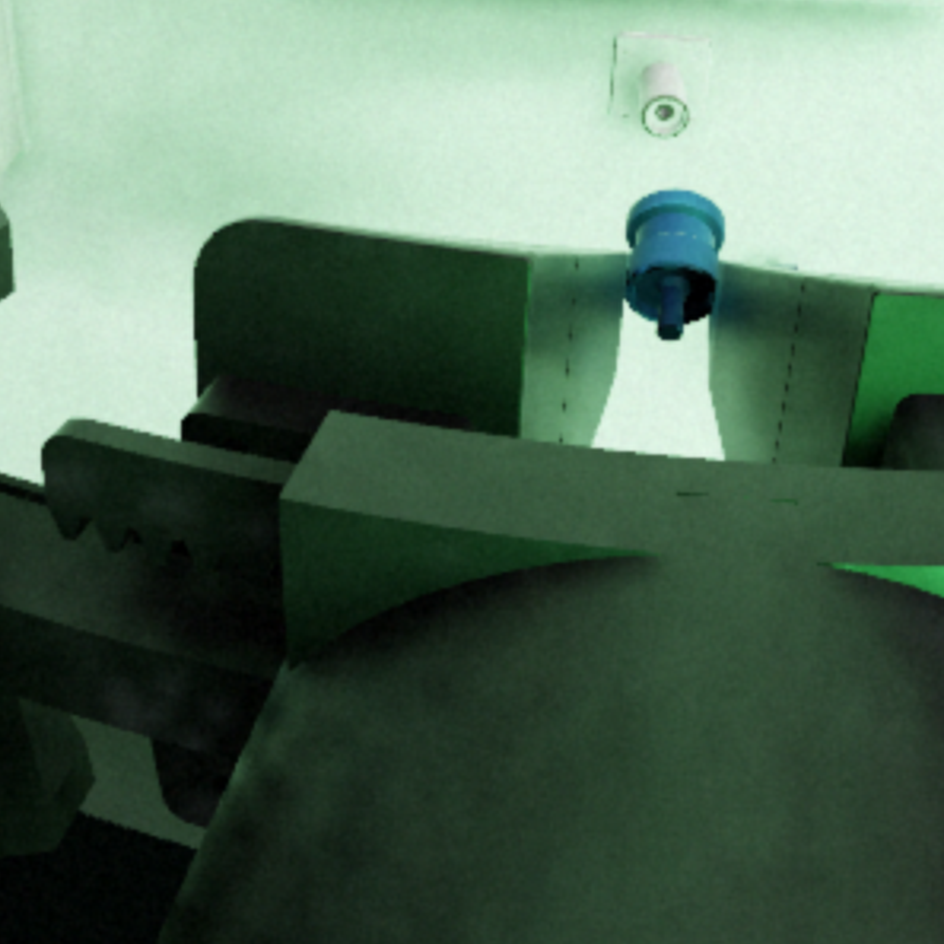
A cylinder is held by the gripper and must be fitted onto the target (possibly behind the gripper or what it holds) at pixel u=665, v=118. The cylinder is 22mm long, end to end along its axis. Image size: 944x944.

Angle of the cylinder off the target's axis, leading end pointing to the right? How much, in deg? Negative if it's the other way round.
7

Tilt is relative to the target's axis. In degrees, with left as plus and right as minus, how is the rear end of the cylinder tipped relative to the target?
+7°

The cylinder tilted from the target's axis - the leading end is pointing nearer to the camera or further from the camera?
Nearer

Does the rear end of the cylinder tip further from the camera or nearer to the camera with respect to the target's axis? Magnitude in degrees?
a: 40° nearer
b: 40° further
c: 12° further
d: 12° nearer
c

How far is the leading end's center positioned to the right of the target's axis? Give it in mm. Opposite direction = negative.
-1
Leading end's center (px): (675, 221)
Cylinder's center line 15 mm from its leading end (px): (672, 296)
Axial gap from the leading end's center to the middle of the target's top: 31 mm
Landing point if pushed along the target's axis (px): (663, 127)
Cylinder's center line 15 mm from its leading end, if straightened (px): (683, 278)
